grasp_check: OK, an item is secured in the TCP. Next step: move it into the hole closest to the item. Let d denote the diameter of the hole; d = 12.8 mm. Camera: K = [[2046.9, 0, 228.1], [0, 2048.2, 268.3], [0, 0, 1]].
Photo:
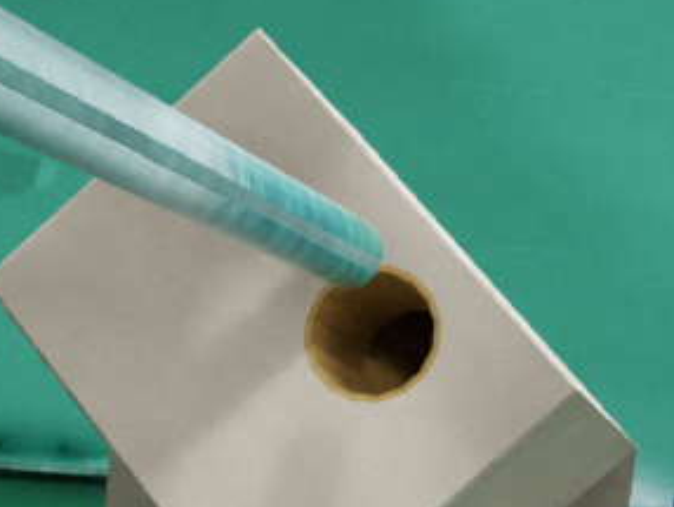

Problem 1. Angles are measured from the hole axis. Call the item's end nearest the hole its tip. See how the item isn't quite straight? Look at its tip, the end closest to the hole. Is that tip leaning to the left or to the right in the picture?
Right
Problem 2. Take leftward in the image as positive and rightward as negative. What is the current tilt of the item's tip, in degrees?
-2°
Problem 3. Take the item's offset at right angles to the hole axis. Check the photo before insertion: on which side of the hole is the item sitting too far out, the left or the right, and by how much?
The left, 1.4 mm
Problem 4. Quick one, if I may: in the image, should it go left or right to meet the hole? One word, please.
right
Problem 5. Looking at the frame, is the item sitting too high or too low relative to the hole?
Too high
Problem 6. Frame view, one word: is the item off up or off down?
up
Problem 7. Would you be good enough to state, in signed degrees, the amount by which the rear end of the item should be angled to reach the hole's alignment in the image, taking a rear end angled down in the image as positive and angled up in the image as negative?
-4°
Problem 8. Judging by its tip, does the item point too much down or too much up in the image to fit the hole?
up
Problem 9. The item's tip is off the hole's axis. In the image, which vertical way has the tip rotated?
Up
